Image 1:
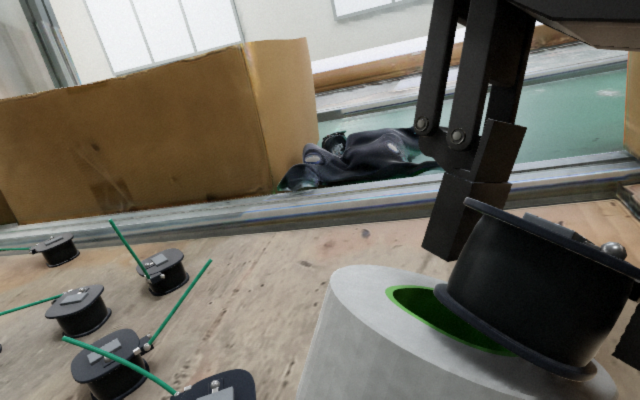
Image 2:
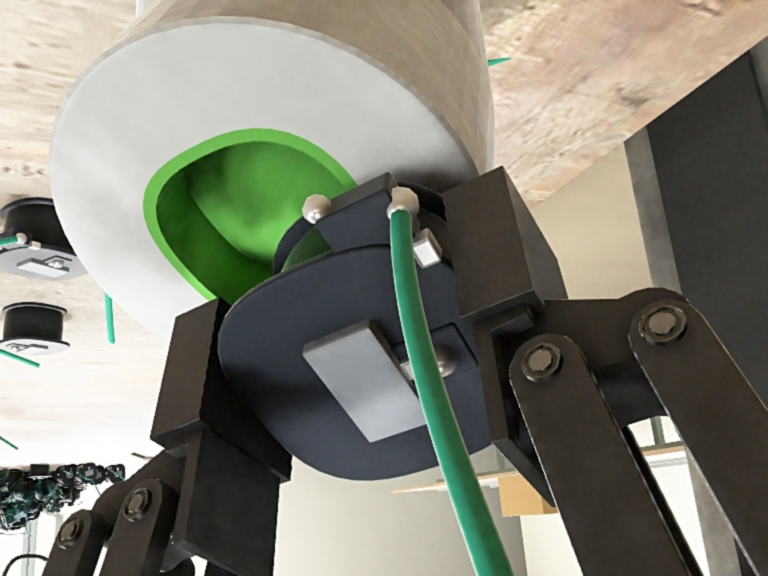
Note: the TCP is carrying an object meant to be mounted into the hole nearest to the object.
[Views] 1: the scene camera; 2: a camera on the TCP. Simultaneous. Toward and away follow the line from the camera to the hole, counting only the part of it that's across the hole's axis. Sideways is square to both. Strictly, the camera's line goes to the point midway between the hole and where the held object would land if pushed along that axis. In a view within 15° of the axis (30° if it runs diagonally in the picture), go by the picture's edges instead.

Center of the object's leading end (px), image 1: [507, 329]
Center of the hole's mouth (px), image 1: [459, 315]
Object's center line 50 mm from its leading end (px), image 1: [628, 105]
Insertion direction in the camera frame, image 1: [-0.27, 0.96, 0.11]
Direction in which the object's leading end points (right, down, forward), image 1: [-0.41, 0.91, 0.12]
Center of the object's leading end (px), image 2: [386, 282]
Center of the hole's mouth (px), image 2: [267, 239]
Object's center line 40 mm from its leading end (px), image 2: [353, 499]
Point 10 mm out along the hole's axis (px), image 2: [250, 281]
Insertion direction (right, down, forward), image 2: [0.13, -0.67, 0.74]
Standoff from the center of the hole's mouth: 6 mm
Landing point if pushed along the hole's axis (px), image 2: [391, 257]
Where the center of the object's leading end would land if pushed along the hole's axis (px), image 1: [499, 354]
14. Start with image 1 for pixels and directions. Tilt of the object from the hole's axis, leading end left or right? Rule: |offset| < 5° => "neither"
Left
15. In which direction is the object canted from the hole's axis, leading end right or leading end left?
Left
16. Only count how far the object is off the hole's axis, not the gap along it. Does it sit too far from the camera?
No.
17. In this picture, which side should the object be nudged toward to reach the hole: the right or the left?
It should be nudged toward the left.
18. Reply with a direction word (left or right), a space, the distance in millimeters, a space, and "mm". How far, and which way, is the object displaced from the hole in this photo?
right 11 mm
